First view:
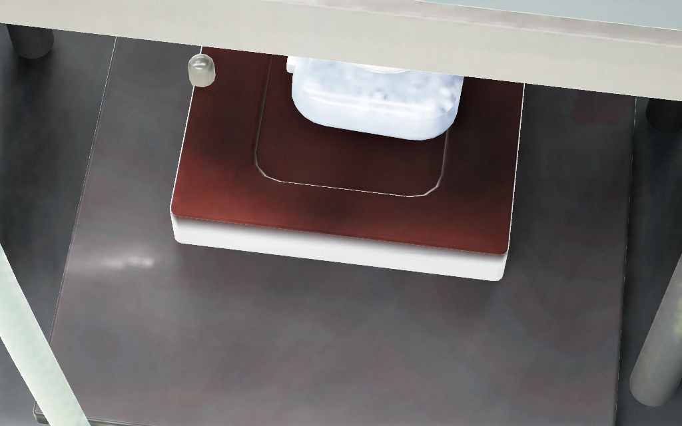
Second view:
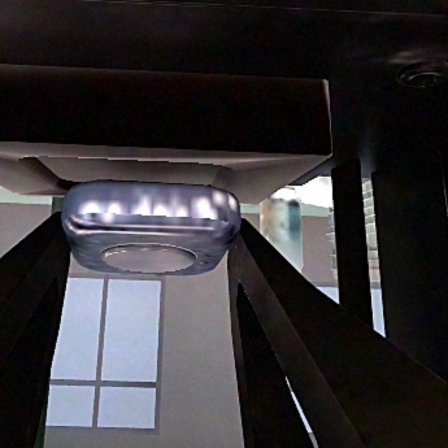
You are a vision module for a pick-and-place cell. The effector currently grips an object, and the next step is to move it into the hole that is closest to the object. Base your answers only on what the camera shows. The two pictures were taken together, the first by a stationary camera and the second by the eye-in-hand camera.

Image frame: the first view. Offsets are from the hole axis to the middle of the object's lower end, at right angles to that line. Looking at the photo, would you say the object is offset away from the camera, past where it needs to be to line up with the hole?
Yes
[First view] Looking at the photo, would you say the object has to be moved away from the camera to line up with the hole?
No
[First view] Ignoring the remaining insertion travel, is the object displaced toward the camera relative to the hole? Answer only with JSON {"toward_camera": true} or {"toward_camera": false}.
{"toward_camera": false}
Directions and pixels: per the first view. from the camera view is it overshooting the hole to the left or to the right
to the right
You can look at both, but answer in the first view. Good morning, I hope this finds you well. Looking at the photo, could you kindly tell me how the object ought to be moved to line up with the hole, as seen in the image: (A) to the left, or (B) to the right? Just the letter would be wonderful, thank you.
A
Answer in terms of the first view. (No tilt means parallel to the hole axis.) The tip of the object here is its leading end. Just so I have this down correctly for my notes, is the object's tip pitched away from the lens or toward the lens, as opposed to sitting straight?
Toward
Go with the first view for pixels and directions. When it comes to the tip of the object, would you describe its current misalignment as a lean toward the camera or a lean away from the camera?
Toward
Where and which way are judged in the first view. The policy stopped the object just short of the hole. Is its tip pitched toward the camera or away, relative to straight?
Its tip is pitched toward the camera.
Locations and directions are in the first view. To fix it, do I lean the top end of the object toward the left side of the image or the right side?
Left side
